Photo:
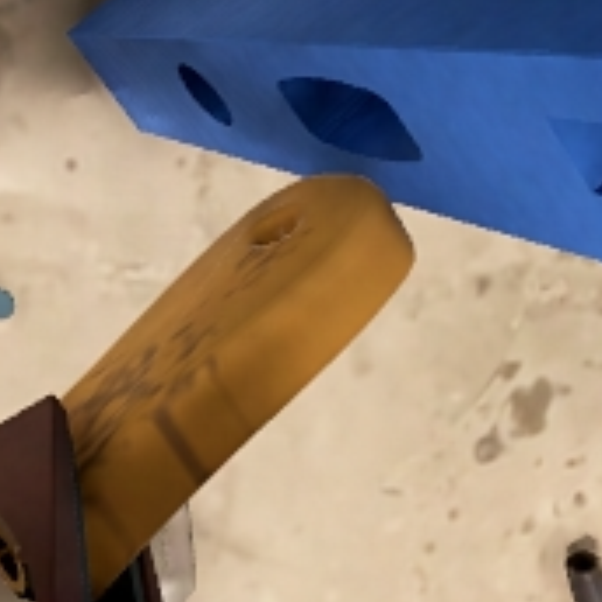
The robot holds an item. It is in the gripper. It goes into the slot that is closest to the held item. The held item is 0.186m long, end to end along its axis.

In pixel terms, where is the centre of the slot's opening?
(344, 118)

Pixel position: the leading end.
(358, 205)

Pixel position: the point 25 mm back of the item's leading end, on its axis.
(268, 296)

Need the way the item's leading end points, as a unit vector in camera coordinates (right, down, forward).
[0.70, -0.58, 0.42]

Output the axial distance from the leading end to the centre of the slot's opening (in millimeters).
7.6

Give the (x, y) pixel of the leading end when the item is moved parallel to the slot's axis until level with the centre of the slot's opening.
(389, 177)

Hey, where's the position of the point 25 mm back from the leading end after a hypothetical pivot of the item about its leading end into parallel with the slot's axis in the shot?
(253, 299)

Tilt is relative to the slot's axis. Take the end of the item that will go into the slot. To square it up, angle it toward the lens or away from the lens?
Toward the lens

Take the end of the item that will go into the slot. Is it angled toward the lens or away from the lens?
Away from the lens
